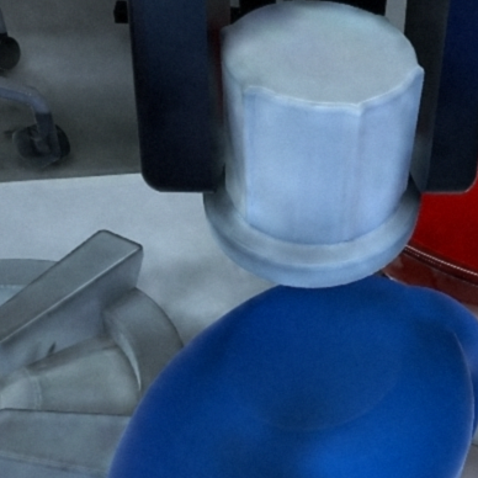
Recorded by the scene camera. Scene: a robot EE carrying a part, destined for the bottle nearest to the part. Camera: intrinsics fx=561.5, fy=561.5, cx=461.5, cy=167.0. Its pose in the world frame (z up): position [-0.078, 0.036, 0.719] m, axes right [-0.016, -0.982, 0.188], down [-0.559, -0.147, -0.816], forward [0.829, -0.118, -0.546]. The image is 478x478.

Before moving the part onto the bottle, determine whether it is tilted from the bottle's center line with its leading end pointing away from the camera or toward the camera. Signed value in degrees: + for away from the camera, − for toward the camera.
10
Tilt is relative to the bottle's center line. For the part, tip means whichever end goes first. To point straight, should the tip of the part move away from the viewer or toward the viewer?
toward
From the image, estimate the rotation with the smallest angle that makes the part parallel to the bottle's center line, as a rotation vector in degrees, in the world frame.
[-1, 10, 0]
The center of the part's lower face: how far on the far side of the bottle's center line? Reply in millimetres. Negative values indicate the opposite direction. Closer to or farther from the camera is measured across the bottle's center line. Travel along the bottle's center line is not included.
9
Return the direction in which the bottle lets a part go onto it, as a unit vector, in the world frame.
[0.00, 0.00, -1.00]
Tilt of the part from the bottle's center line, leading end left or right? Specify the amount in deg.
0°
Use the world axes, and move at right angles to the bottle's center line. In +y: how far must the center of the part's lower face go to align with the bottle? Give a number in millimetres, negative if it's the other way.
-3
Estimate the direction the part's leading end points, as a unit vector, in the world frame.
[0.18, 0.02, -0.98]
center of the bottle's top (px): (319, 347)
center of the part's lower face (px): (316, 203)
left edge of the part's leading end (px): (207, 198)
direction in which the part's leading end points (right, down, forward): [-0.21, 0.70, 0.68]
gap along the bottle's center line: 18 mm
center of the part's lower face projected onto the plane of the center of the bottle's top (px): (311, 298)
